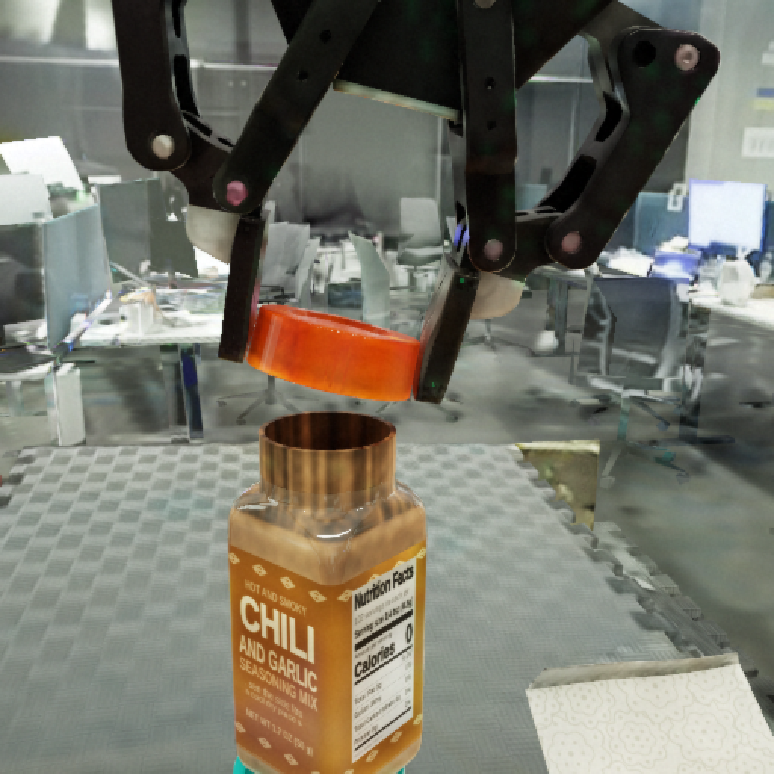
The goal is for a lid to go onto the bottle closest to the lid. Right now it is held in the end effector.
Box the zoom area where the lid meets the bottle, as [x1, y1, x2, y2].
[160, 260, 380, 480]
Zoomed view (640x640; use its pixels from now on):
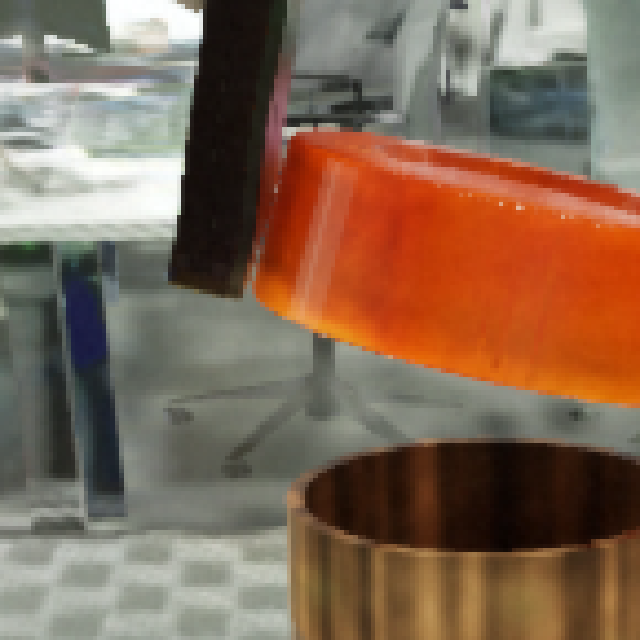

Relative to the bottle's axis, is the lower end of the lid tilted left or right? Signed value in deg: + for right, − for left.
-13

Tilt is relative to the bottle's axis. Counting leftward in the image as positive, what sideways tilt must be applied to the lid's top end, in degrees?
13°

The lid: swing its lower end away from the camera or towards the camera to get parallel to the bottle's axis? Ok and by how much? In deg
5 degrees away

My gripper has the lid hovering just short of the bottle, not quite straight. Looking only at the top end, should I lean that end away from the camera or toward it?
Toward the camera.

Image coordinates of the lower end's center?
(491,342)

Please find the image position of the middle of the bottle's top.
(490,492)

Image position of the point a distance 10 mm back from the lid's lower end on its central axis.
(515,237)

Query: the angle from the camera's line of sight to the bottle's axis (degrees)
72

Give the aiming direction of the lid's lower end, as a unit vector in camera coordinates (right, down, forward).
[-0.23, 0.96, 0.15]

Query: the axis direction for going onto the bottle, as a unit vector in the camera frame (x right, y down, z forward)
[-0.01, 0.97, 0.25]

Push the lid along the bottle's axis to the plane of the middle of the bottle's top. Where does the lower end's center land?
(492,490)
